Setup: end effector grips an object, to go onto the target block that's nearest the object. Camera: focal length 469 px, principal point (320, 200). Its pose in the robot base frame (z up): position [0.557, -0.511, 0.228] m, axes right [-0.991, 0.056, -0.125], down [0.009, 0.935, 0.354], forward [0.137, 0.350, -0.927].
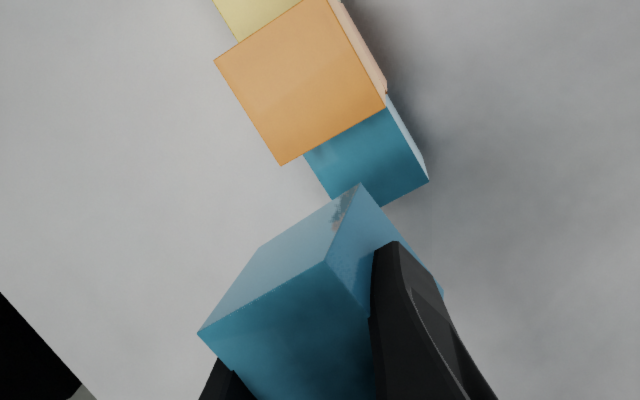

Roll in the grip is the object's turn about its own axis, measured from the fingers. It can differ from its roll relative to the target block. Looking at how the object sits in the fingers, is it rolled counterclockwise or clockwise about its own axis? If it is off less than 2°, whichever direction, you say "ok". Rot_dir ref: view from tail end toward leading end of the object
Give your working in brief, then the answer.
Across its leading end, its midline runs from (305, 216) to (387, 316)
Square in the fingers, that would run from (311, 213) to (382, 318)
So it's rolled about 6° counterclockwise
Final answer: counterclockwise
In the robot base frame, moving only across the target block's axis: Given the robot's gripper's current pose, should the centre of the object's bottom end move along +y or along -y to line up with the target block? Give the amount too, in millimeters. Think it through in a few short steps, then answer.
Move right ≈ 0.5 mm, along [-0.99, 0.16, 0.00]
Move farther from the camera ≈ -12.5 mm, along [0.16, 0.99, 0.00]
y: 0.5 × 0.16 + -12.5 × 0.99 = -12.3 mm
Final answer: -y, 12.3 mm
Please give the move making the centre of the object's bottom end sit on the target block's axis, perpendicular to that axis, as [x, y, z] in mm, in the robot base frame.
[-2.5, -12.3, 0.0]
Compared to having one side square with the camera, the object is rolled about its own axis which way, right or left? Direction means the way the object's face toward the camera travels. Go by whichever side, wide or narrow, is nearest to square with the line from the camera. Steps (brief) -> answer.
Across its leading end, its midline runs from (305, 216) to (387, 316)
Square to the camera, that would run from (285, 244) to (412, 292)
So it's rolled about 35° right
Final answer: right
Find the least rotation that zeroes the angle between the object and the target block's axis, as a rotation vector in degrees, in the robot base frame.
[4, -8, 0]
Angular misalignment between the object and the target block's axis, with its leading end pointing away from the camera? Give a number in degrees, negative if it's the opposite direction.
-5
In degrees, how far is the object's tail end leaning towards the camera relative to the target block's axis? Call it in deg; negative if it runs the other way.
-5
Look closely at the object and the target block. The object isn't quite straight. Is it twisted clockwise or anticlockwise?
anticlockwise
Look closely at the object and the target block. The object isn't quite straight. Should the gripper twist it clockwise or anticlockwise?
clockwise
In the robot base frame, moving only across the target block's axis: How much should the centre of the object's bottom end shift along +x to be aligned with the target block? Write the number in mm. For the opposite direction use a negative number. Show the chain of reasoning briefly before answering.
Move right ≈ 0.5 mm, along [-0.99, 0.16, 0.00]
Move farther from the camera ≈ -12.5 mm, along [0.16, 0.99, 0.00]
x: 0.5 × -0.99 + -12.5 × 0.16 = -2.5 mm
Final answer: -2.5
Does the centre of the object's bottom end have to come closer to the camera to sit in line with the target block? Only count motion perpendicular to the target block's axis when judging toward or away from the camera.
yes
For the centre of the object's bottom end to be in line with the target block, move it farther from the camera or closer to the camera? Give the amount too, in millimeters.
closer, 12.5 mm
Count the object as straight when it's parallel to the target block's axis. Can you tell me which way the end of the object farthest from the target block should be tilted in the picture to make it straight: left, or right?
Right
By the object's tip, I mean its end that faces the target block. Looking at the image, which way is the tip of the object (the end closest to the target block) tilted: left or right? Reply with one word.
right
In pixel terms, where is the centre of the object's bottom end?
(347, 268)
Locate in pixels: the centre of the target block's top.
(363, 165)
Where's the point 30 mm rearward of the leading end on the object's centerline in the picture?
(322, 336)
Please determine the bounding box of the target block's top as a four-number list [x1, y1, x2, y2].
[297, 97, 430, 225]
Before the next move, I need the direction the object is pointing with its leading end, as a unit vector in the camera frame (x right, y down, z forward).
[0.25, -0.42, 0.87]
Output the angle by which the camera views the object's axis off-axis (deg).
35°
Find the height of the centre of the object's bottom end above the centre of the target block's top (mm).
65.4 mm
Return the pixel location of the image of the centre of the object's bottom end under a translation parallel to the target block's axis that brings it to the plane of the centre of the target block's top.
(358, 192)
